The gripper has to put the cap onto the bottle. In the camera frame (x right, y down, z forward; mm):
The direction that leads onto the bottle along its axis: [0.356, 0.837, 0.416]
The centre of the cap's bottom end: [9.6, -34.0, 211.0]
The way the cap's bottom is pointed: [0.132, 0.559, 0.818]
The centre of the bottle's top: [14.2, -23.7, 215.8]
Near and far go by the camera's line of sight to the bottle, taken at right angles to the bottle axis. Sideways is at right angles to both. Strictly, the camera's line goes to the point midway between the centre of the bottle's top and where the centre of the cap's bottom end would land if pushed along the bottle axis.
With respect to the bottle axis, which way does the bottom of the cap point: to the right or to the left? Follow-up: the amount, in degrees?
Left, 9°
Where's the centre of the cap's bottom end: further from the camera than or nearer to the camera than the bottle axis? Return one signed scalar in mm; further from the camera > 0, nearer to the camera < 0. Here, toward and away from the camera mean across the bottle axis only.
0
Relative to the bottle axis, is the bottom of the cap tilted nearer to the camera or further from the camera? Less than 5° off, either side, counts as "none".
Further
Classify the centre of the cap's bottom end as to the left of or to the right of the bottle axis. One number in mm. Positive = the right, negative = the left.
0
